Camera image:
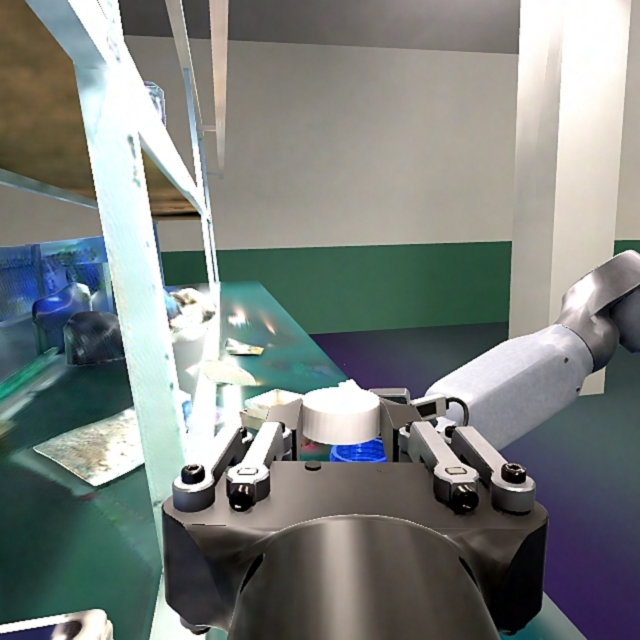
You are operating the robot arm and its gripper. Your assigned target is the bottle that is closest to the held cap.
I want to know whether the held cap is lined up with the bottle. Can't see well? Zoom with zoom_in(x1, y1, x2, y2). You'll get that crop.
zoom_in(240, 340, 440, 540)
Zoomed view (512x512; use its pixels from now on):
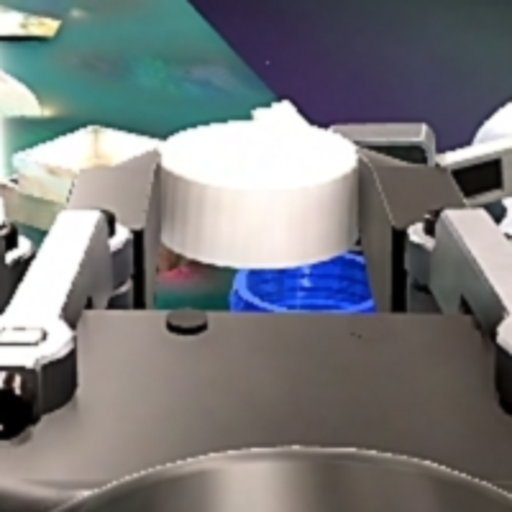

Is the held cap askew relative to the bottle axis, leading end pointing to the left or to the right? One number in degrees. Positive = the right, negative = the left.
-1

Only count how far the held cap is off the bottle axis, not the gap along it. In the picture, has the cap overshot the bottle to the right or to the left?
It has overshot to the left.

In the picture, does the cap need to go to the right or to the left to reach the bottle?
It needs to go to the right.

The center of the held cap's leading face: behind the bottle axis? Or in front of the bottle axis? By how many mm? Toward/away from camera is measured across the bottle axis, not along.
In front, 9 mm

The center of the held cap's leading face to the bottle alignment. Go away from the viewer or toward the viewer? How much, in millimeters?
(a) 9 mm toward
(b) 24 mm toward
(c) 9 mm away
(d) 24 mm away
c
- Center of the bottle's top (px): x=313, y=280
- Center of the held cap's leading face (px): x=258, y=229
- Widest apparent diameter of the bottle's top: 160 px
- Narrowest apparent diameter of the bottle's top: 68 px
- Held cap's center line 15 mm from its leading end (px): x=258, y=149
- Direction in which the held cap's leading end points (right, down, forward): [0.00, 0.99, 0.15]
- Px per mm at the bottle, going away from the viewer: 2.3
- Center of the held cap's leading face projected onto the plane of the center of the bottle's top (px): x=259, y=301
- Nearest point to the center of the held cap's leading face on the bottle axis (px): x=312, y=210
